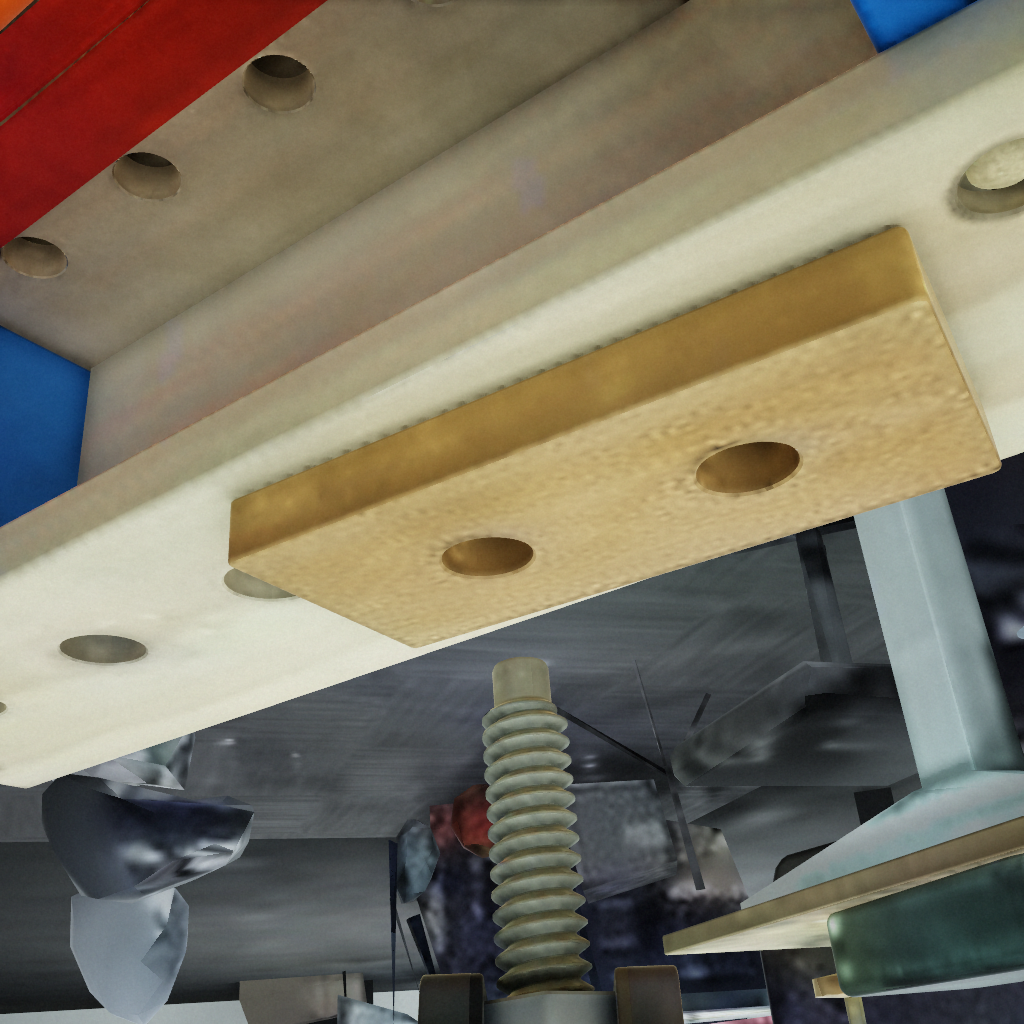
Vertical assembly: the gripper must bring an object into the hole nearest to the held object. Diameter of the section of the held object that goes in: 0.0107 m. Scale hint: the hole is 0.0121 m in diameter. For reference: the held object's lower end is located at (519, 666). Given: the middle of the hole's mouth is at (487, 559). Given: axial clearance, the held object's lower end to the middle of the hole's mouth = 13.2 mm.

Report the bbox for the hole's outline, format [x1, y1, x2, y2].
[442, 538, 533, 577]

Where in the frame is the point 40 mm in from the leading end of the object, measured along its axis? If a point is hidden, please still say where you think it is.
(545, 994)

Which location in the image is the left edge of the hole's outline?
(441, 562)

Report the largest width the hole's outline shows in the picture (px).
92 px

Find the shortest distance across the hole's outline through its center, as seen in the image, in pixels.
39 px

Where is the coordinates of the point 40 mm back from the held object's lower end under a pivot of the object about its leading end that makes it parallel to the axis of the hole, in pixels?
(548, 997)

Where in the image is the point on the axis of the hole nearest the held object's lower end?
(495, 652)

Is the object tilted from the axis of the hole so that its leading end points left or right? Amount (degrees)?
Right, 0.4°

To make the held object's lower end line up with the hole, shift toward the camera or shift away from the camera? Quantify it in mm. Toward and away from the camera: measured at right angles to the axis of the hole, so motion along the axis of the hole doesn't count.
Toward, 6 mm

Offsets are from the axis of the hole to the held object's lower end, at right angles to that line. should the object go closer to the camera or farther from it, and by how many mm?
closer to the camera, 6 mm

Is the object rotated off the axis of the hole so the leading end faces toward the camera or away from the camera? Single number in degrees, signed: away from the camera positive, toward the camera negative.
4.4

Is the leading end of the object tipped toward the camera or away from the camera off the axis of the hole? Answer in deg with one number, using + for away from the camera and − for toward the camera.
4.4

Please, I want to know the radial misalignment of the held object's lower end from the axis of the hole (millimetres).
7 mm
